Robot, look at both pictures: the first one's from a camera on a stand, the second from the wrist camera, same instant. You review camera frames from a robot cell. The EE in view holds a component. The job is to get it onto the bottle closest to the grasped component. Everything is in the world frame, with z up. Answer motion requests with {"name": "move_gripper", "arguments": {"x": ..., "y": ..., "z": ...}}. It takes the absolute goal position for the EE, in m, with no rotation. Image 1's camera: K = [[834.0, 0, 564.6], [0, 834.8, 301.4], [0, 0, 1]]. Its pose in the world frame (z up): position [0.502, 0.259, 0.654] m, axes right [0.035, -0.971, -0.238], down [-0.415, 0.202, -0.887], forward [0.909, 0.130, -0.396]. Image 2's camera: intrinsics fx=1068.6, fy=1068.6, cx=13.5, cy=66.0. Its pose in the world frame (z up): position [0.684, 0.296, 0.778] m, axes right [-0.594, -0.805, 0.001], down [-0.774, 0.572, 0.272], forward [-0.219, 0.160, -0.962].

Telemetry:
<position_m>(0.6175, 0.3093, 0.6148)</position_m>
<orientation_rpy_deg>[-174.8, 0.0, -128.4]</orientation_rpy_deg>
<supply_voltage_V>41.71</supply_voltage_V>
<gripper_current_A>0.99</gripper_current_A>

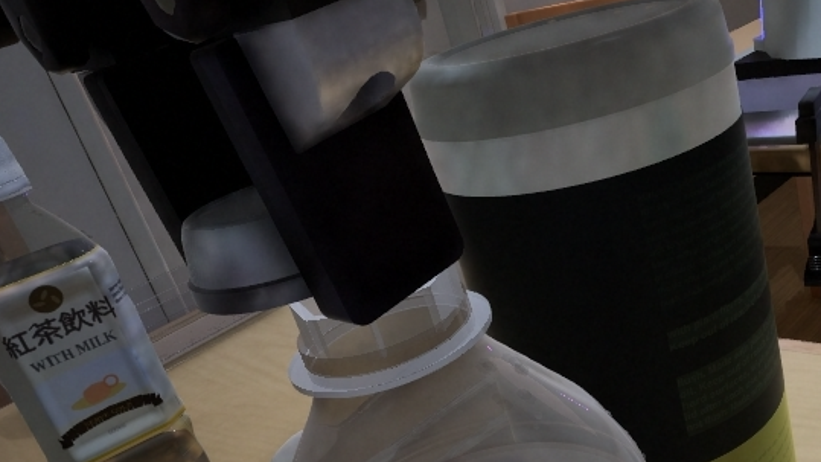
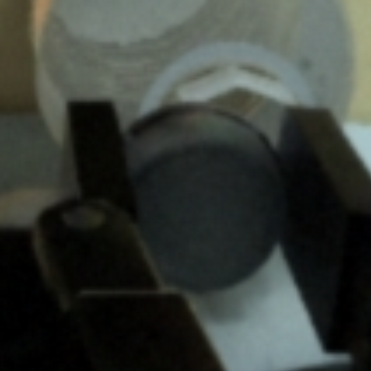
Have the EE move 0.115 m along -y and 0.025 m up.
{"name": "move_gripper", "arguments": {"x": 0.6175, "y": 0.1943, "z": 0.6398}}

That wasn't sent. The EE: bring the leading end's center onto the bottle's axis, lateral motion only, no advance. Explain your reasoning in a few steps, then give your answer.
Now at (0.6175, 0.3093, 0.6148)
Move by (-0.0004, -0.0099, 0.0000)
x: 0.6175 - 0.0004 = 0.6171
y: 0.3093 - 0.0099 = 0.2994
z: 0.6148 + 0.0000 = 0.6148
Final answer: {"name": "move_gripper", "arguments": {"x": 0.6171, "y": 0.2994, "z": 0.6148}}
